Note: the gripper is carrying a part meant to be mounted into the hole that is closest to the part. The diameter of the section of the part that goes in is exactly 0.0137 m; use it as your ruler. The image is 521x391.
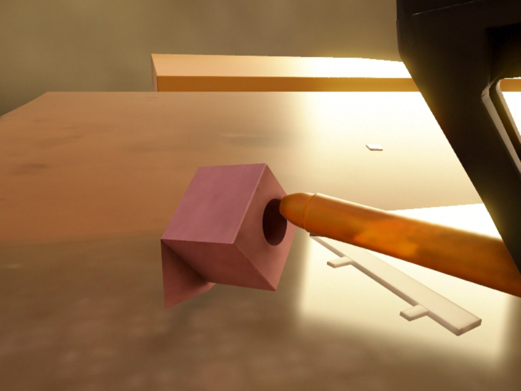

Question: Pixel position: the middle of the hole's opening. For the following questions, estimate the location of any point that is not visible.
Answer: (275, 222)
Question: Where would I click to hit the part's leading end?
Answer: (283, 204)
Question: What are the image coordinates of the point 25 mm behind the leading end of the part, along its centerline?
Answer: (351, 223)
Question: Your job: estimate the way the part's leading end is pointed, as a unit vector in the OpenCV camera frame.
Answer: [-0.85, -0.23, 0.47]
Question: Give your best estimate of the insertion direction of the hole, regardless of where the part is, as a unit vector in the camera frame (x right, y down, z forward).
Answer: [-0.84, 0.01, 0.55]
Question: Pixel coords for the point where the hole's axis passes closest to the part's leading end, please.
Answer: (279, 222)
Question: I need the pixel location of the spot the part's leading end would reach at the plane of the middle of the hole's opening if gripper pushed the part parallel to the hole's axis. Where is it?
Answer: (279, 204)
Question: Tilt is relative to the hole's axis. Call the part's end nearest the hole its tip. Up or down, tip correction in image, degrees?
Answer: Down 14°
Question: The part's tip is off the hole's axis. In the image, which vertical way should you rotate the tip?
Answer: Down
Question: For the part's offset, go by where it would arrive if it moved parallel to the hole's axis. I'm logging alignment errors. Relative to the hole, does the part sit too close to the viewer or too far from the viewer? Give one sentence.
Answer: It sits too far from the viewer.
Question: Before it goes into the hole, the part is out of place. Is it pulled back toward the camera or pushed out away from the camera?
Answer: Pushed out
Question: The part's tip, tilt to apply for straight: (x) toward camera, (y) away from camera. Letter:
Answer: y
